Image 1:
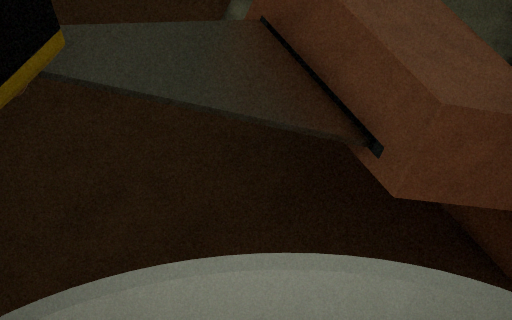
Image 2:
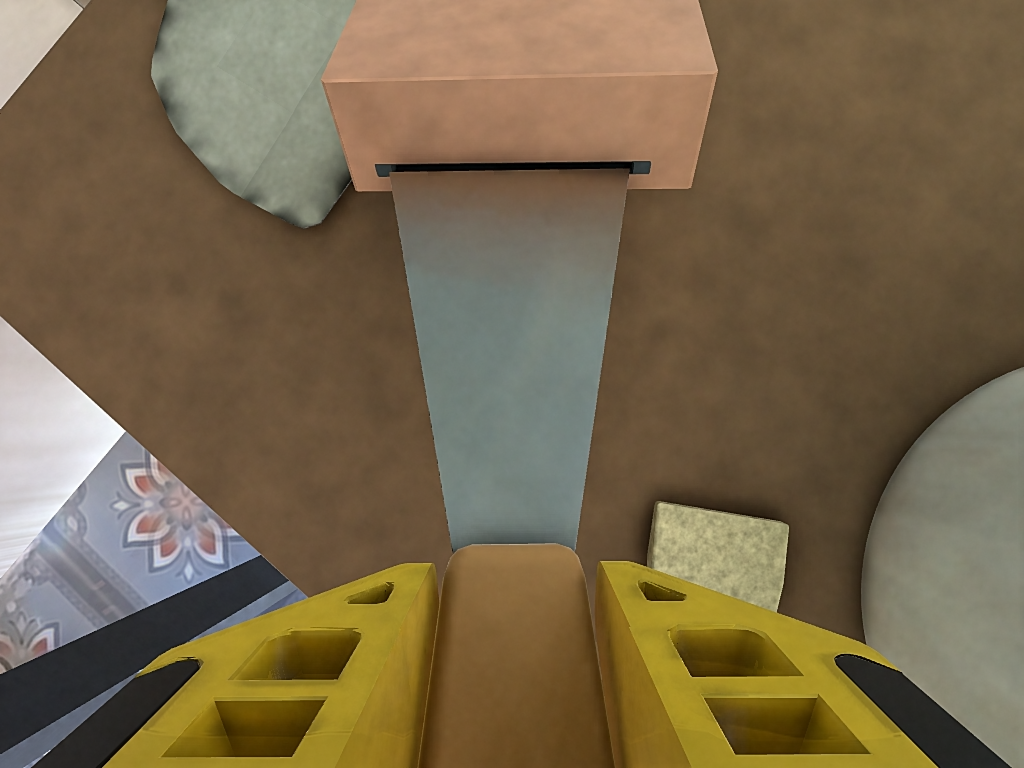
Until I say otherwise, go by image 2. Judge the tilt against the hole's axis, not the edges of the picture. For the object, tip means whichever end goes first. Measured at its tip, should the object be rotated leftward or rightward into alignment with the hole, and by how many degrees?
Rightward, 3.8°
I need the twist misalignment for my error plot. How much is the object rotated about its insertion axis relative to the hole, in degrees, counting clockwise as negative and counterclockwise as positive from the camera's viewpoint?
-2.3°
